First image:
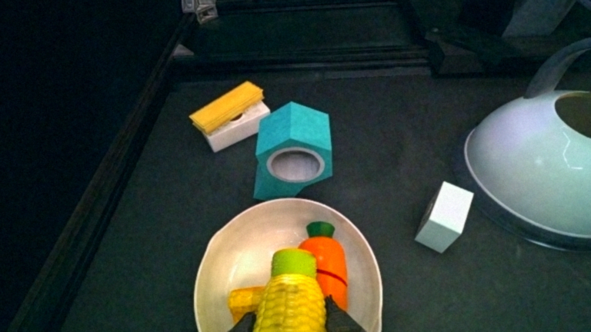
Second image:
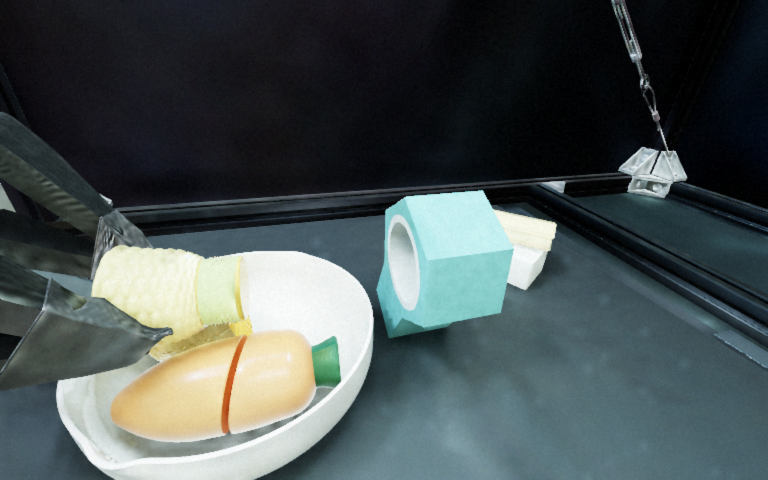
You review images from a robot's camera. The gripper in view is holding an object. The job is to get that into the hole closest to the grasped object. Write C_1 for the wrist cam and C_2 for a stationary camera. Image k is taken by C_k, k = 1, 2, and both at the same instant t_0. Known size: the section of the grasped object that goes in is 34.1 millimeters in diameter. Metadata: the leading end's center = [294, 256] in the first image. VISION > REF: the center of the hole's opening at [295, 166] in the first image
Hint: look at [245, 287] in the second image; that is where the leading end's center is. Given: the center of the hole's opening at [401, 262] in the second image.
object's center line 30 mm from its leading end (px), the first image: [292, 314]
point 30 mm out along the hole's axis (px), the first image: [295, 203]
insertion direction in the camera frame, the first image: [0.01, -0.79, 0.61]
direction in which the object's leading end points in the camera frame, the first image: [0.03, -0.78, 0.63]
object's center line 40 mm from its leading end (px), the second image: [124, 300]
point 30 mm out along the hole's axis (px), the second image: [332, 271]
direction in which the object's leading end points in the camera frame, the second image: [0.96, -0.07, 0.26]
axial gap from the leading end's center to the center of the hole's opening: 63.8 mm
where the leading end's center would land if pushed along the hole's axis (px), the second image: [400, 266]
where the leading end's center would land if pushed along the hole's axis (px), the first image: [295, 168]

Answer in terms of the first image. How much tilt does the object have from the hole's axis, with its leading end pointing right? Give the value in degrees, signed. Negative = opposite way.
1.3

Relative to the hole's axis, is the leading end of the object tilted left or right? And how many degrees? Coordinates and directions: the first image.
right, 1.3 degrees

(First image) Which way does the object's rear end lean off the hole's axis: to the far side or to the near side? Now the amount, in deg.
near side, 1.5 degrees

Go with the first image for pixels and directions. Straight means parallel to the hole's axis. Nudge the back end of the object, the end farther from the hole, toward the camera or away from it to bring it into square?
Away from it

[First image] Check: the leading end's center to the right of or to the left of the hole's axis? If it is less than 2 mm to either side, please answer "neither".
neither

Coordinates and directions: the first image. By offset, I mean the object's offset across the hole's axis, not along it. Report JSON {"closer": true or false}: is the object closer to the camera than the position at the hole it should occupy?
{"closer": false}

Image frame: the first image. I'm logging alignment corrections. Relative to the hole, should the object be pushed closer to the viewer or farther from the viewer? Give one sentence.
It should be pushed closer to the viewer.

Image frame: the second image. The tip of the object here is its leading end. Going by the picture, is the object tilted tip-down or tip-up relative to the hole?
tip-down
